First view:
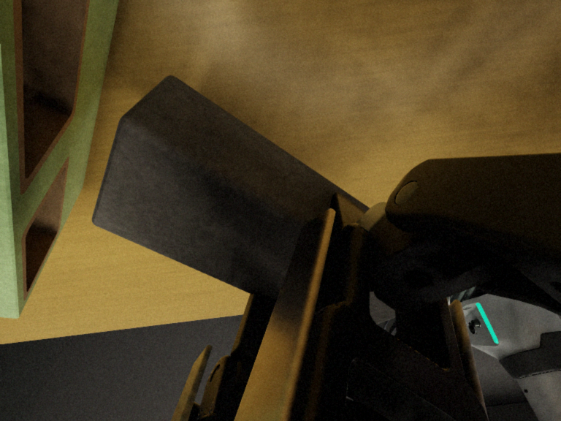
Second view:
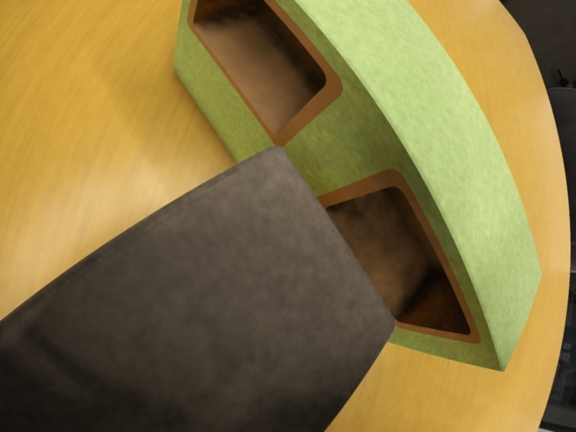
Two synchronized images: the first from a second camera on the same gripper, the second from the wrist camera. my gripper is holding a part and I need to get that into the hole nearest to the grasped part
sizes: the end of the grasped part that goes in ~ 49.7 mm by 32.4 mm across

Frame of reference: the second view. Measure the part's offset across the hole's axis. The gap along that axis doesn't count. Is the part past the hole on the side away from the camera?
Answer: No
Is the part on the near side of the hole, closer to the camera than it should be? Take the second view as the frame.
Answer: Yes
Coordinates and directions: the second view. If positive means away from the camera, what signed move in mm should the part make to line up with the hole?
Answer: +5.5 mm
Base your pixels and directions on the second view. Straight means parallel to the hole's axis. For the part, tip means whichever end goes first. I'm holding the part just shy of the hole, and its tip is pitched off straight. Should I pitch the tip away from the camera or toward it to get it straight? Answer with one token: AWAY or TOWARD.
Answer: TOWARD
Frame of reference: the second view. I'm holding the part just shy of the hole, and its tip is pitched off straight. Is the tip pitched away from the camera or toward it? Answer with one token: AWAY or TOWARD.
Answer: AWAY
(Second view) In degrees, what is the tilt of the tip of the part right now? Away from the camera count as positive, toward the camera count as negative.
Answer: +12°
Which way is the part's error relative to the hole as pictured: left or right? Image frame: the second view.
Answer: Left
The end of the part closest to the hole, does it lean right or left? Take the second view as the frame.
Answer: It leans left.
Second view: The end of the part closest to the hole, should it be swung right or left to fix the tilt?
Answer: It should be swung right.
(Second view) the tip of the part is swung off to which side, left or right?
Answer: left
